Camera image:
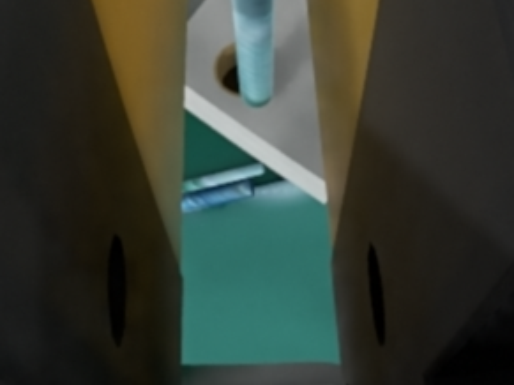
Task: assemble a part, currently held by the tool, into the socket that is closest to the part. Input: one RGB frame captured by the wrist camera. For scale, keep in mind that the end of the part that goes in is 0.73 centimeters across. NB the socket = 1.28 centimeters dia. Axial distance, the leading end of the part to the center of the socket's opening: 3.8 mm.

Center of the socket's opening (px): [243, 68]
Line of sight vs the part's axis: 16°
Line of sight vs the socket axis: 14°
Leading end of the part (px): [256, 93]
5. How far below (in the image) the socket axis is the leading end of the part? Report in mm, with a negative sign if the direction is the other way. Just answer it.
6.9
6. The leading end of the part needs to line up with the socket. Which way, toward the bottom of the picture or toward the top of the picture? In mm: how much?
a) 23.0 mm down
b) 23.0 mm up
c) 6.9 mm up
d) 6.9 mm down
c
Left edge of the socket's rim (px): [216, 68]
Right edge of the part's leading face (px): [272, 93]
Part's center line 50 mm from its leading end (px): [253, 18]
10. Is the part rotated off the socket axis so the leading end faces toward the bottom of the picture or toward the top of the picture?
Down
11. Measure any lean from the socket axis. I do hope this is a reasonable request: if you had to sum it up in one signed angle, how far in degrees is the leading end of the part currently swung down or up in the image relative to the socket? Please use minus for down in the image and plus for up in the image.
-4°
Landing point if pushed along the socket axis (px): [257, 96]
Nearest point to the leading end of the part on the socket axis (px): [242, 65]
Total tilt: 4°
